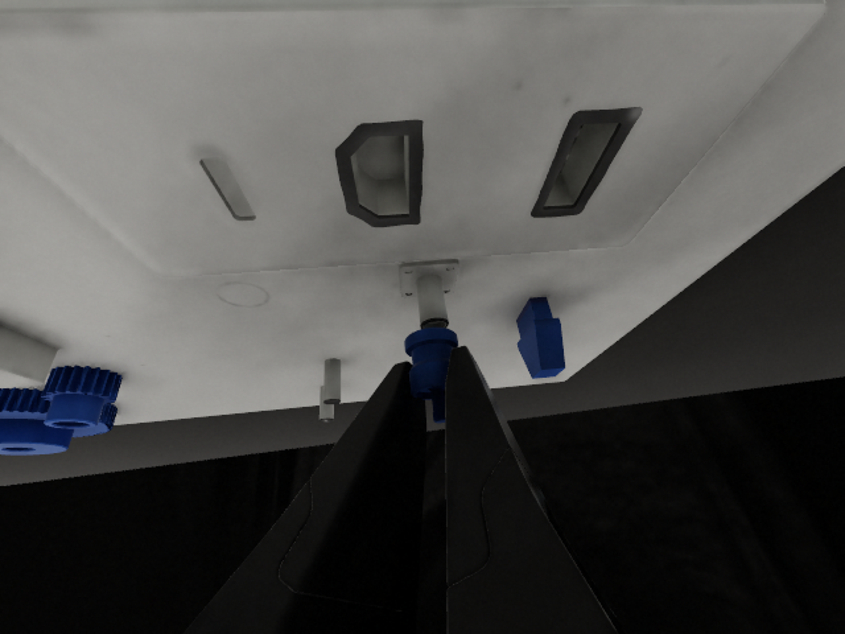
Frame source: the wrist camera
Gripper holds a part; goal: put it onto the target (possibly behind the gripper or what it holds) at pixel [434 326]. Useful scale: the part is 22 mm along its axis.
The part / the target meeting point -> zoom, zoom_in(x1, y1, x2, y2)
zoom_in(340, 240, 550, 450)
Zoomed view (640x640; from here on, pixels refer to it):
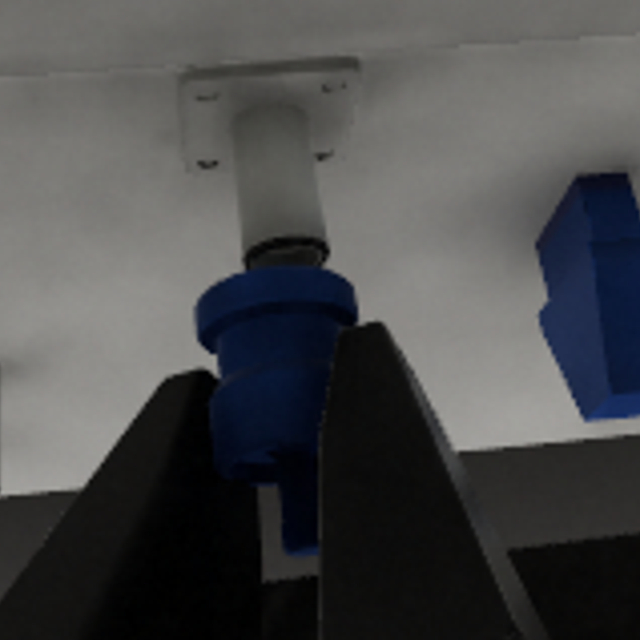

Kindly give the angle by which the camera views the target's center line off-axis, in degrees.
64.4 degrees

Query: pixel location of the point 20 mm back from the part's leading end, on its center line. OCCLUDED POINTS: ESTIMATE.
(302, 524)

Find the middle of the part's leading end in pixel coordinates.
(274, 298)

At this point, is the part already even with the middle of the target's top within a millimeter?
no

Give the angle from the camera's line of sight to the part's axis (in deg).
66.1 degrees

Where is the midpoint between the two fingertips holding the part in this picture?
(302, 364)

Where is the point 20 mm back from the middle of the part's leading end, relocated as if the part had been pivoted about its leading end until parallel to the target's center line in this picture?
(303, 524)

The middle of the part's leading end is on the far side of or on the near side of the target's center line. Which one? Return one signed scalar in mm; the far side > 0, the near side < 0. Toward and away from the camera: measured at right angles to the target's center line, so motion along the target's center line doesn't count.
-4.5

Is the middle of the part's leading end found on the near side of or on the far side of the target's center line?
near side

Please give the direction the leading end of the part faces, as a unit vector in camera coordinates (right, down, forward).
[-0.10, -0.88, 0.46]
